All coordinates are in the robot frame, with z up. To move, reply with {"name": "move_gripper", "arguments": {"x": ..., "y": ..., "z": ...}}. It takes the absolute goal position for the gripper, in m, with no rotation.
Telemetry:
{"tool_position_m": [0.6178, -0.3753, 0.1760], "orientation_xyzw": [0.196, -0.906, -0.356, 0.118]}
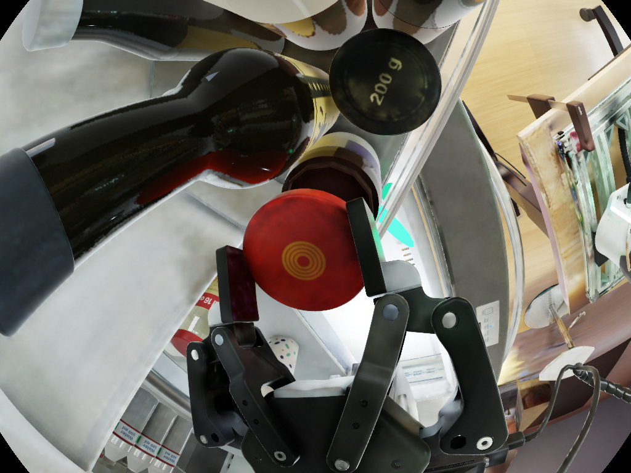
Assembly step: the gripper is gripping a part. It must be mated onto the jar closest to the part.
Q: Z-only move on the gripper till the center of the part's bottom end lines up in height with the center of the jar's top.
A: {"name": "move_gripper", "arguments": {"x": 0.6178, "y": -0.3753, "z": 0.1385}}
